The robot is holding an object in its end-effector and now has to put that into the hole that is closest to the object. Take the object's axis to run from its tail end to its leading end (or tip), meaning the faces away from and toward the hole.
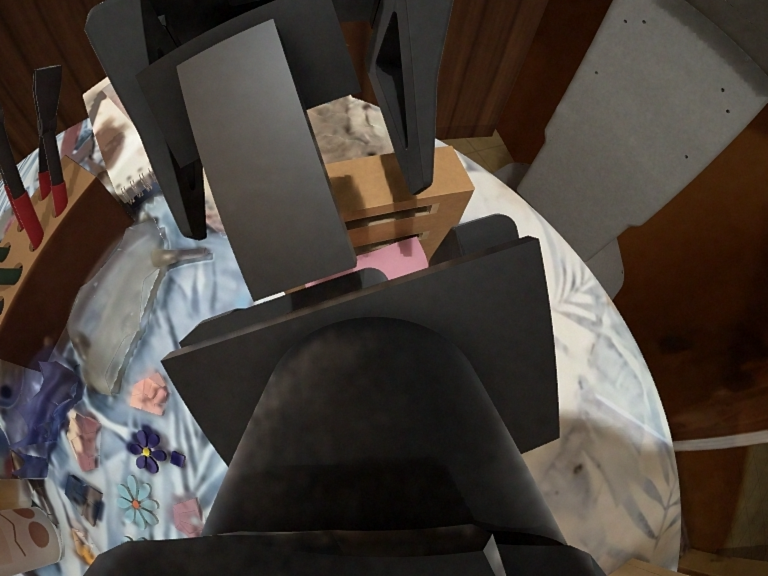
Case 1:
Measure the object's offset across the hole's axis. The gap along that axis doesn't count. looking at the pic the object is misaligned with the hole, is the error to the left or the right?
to the left

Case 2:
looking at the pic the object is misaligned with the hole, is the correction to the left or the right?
to the right

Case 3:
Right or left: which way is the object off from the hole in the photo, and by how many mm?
Left, 1.7 mm

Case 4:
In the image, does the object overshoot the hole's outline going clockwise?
No.

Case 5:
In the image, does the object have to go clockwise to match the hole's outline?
Yes.

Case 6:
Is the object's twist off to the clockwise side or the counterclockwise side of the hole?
counterclockwise
